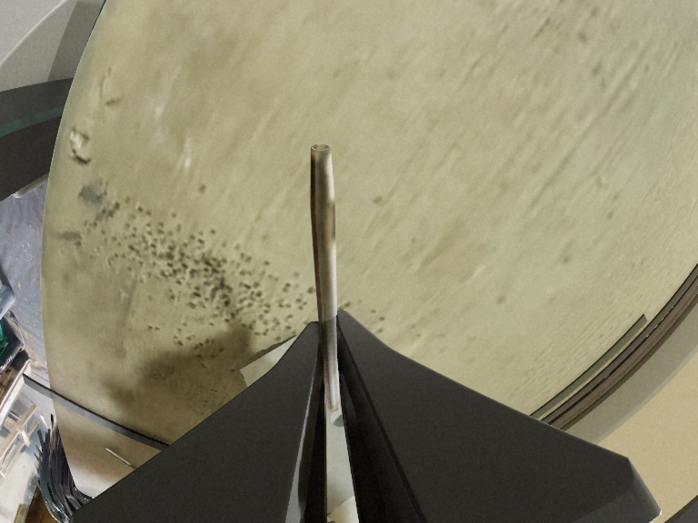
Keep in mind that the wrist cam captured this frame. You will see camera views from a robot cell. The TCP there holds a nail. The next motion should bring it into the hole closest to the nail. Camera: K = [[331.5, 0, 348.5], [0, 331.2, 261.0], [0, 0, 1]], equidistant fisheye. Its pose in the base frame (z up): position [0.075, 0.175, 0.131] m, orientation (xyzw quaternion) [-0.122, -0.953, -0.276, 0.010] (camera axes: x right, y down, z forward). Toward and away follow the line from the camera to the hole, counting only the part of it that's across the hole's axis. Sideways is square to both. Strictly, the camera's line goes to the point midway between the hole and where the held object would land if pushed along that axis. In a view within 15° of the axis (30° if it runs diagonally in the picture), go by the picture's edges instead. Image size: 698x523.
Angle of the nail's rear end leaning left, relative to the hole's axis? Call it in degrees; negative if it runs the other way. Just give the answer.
-10
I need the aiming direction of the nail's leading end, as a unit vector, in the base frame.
[0.22, 0.97, -0.13]
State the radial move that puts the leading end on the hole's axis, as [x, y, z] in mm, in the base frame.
[0.1, 0.0, -3.3]
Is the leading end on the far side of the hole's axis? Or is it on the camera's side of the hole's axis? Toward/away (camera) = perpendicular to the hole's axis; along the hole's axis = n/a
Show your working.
Leading end at (333, 406), hole at (341, 417)
Gap along the axis ≈ 13.8 mm
Pushed straight in, it lands at (342, 424)
Its miss has a component of 6.4 px towards the camera
Scale that way ≈ 2.02 px/mm
Offset = 6.4 / 2.02 = 3.2 mm
Final answer: camera's side
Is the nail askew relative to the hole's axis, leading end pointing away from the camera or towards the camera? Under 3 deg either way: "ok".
away
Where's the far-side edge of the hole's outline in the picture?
(337, 409)
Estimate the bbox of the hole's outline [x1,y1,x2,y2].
[330, 408, 352, 426]
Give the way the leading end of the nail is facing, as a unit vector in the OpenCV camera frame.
[-0.01, 0.77, 0.64]
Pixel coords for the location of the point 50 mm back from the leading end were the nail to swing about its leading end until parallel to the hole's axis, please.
(285, 309)
